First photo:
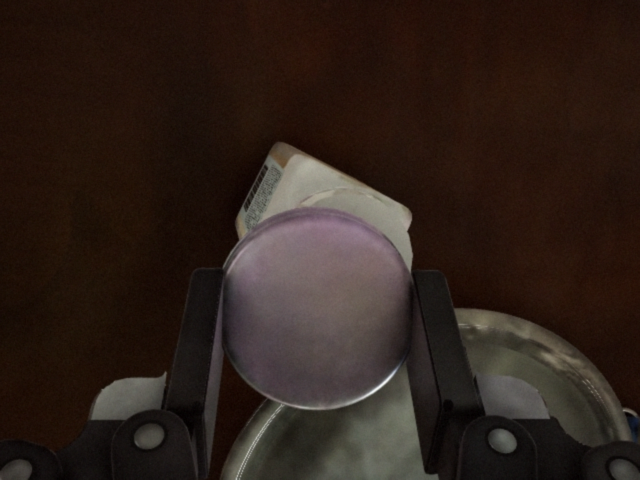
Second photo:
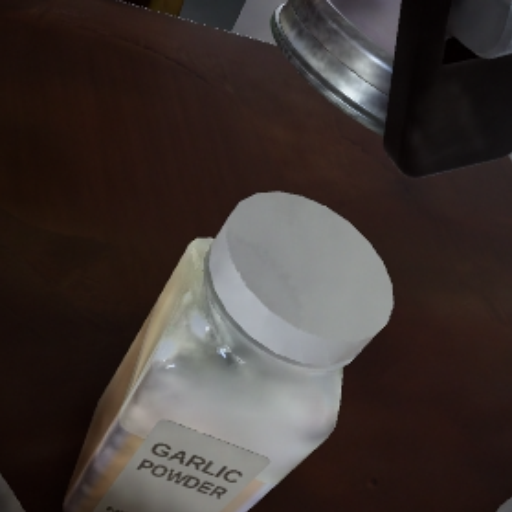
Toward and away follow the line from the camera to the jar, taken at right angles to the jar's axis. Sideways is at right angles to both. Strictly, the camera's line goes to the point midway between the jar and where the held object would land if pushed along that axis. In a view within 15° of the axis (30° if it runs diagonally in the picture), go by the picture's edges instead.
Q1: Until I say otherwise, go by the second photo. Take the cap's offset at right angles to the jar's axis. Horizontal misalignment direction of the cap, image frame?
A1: left
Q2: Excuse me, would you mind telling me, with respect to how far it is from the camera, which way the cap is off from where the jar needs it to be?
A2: Too far from the camera
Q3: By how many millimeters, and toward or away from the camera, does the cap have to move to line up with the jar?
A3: 9.4 mm toward the camera.
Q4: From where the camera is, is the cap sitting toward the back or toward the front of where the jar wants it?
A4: back
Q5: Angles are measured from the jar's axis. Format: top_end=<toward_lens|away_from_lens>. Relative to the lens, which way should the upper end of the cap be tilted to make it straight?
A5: top_end=toward_lens
